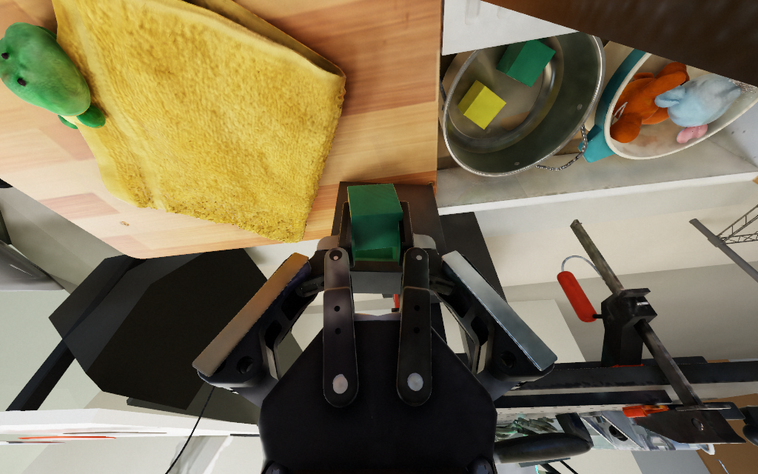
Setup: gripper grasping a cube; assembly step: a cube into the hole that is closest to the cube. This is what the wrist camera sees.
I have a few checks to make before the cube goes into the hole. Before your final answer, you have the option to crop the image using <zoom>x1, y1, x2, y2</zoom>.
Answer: <zoom>300, 170, 430, 300</zoom>
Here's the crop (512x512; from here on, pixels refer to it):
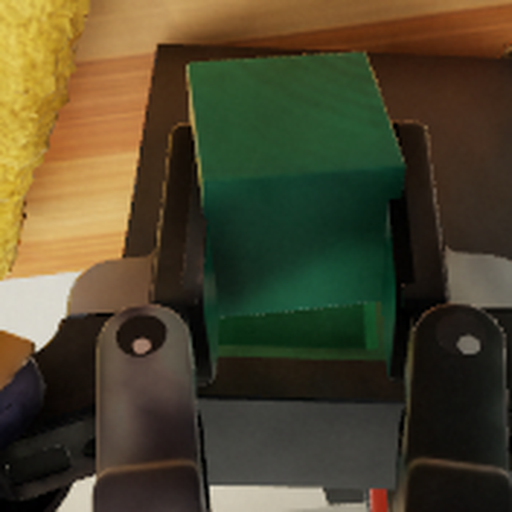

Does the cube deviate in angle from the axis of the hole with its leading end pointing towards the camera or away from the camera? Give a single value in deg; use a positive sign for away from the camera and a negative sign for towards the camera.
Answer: -4

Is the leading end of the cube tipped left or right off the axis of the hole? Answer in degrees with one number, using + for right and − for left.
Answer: 1

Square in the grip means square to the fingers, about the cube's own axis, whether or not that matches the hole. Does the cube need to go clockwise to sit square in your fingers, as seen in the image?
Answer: Yes

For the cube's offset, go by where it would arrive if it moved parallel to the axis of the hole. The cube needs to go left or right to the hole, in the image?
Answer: Right

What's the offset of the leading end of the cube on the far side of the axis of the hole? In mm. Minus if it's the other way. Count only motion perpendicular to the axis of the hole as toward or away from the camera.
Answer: -8.9

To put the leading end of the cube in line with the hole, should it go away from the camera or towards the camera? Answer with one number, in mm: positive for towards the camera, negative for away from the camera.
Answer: -8.9

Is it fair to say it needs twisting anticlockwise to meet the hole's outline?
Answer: No

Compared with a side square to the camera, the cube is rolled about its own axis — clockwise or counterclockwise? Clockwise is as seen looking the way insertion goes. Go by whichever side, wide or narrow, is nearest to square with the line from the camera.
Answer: Counterclockwise

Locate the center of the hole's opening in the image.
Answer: [293, 280]

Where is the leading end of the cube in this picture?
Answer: [287, 247]

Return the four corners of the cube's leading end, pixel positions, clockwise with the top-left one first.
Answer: [195, 197], [354, 184], [388, 302], [210, 320]

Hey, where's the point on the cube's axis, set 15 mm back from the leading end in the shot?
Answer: [289, 181]

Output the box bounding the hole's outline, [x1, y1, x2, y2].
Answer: [206, 217, 377, 349]

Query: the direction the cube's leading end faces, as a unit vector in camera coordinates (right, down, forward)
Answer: [-0.04, 0.69, 0.72]

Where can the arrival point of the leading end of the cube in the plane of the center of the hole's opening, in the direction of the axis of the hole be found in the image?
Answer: [283, 316]
